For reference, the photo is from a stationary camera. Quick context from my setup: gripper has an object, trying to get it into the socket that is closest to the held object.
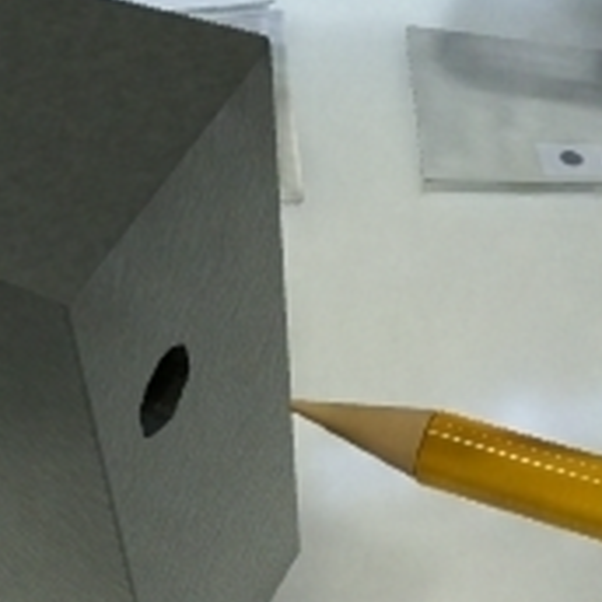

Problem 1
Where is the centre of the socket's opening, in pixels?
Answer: (164, 391)
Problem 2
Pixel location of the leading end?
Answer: (289, 404)
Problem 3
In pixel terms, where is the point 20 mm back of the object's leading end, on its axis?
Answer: (492, 464)
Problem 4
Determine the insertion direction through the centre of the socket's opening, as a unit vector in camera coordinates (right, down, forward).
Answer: [-0.82, -0.32, 0.47]
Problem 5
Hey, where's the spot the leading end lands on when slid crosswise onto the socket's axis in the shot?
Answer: (275, 435)
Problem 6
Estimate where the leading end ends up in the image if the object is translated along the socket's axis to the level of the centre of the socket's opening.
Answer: (177, 361)
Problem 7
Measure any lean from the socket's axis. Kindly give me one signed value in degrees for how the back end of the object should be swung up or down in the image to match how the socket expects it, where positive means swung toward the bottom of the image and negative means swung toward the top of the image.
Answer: +4°
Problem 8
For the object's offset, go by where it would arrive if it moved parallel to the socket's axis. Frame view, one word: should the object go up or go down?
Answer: down
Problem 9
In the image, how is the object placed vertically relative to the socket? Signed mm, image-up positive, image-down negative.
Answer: +3.4 mm
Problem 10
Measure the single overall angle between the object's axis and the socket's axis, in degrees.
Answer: 4°
